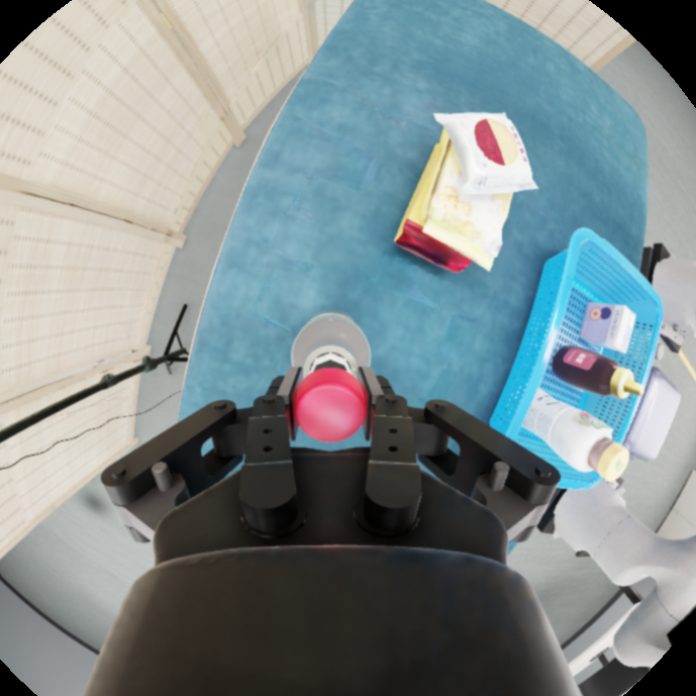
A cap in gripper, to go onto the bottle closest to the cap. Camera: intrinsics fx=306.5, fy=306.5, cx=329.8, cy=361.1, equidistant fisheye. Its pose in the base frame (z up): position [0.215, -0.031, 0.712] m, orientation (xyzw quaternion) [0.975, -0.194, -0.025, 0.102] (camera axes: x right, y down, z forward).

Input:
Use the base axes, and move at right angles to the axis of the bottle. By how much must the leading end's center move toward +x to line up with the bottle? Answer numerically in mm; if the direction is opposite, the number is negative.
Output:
0.0
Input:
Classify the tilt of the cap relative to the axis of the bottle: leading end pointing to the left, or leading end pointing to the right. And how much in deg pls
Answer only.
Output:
1° left
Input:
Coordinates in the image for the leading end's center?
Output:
(330, 398)
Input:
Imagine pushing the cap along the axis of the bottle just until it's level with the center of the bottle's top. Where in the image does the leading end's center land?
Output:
(330, 379)
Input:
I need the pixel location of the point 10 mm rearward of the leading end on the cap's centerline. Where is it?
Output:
(330, 408)
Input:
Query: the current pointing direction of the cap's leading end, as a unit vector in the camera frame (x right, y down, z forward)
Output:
[0.00, -0.34, 0.94]
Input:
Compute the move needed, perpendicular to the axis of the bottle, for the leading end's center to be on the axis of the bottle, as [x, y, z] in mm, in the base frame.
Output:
[0.0, 0.7, 0.0]
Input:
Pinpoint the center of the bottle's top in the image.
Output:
(330, 378)
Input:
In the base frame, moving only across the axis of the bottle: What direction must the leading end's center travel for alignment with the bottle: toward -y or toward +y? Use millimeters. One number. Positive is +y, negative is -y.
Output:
+0.7
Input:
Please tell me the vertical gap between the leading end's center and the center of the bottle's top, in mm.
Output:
31.9
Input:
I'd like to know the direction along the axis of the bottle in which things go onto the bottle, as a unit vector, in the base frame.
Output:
[0.00, 0.00, -1.00]
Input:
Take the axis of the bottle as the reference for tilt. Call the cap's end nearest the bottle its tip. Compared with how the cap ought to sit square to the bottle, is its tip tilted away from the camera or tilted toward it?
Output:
Toward it
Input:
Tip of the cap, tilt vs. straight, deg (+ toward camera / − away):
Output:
8°
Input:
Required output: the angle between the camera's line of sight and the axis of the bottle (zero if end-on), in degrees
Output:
15
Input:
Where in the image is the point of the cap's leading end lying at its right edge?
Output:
(363, 399)
